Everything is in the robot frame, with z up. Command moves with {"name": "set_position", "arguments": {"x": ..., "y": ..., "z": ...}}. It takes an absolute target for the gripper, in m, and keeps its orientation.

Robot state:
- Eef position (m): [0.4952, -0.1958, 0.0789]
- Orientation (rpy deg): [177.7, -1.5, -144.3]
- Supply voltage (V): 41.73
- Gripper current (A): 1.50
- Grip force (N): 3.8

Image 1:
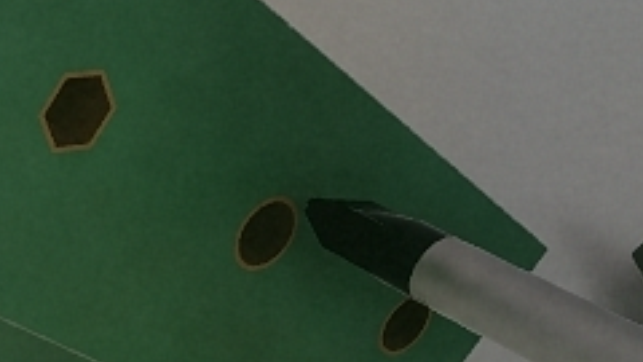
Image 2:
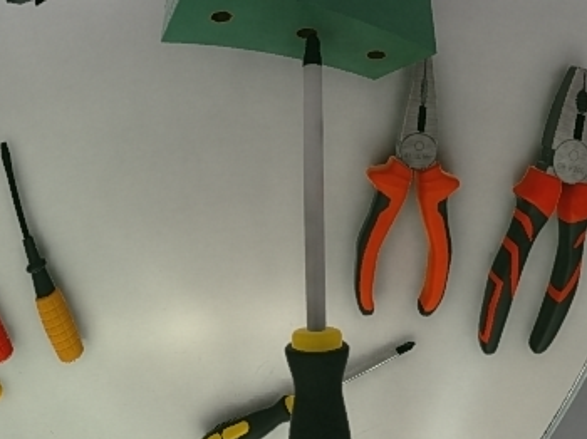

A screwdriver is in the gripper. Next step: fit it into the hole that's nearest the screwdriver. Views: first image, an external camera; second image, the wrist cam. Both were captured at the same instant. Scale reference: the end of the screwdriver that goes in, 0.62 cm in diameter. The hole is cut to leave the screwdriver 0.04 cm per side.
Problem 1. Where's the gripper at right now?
[0.4952, -0.1958, 0.0789]
